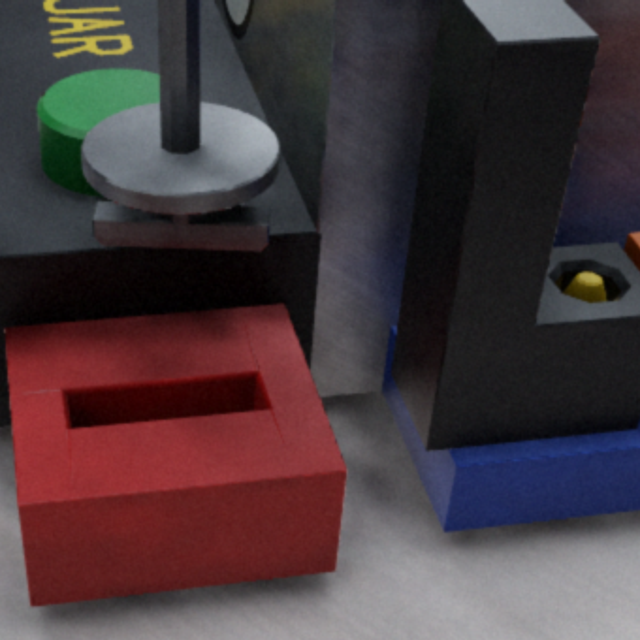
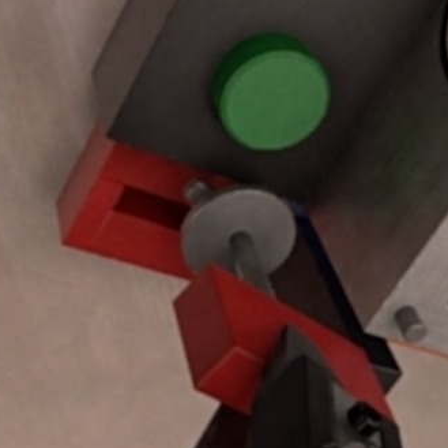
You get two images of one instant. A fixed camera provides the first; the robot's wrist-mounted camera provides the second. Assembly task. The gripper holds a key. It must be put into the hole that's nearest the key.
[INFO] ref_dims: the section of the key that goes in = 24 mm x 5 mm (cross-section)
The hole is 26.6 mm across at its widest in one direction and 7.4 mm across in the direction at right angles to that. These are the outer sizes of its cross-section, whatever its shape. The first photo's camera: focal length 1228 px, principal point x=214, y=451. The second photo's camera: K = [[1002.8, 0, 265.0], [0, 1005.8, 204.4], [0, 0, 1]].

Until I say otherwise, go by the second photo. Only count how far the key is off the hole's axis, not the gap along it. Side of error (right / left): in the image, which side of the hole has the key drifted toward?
Right
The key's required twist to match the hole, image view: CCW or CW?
CCW
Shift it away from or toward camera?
Away
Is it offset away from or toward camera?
Toward
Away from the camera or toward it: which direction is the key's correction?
Away from the camera.
